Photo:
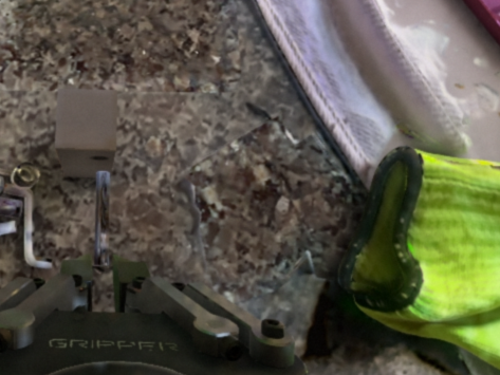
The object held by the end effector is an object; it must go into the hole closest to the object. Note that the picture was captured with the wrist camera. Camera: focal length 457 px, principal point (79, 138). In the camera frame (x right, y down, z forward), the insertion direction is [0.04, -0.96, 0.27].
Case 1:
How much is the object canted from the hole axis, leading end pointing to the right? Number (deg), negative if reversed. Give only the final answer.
0
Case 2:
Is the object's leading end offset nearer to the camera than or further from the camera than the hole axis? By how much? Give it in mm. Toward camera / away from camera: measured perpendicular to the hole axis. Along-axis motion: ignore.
Unclear from this view: somewhere between 6.0 mm nearer and 5.0 mm further. I'd look again from closer, or from another side.
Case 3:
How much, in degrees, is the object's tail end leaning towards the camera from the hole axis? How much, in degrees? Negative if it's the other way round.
0
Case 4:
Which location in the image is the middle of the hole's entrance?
(99, 158)
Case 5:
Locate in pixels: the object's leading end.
(103, 172)
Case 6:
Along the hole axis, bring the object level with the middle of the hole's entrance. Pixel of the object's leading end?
(103, 157)
